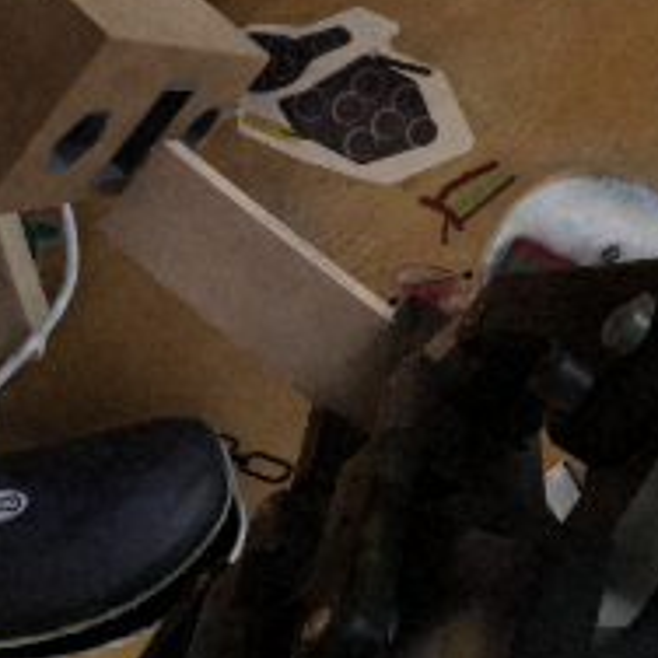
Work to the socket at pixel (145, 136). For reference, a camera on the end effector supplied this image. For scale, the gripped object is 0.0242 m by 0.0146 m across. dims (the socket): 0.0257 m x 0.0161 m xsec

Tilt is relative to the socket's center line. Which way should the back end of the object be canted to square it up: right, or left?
It should be canted left.
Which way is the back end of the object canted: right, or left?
It's canted right.
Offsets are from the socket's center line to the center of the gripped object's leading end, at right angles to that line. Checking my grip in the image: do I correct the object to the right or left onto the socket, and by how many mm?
Right, 9 mm
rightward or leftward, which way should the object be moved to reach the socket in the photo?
rightward
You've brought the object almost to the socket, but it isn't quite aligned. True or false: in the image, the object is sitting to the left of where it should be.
True
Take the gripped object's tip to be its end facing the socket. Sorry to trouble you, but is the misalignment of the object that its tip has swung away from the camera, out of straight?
No
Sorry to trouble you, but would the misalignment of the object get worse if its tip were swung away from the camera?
No
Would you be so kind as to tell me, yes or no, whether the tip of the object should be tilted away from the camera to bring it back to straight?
Yes
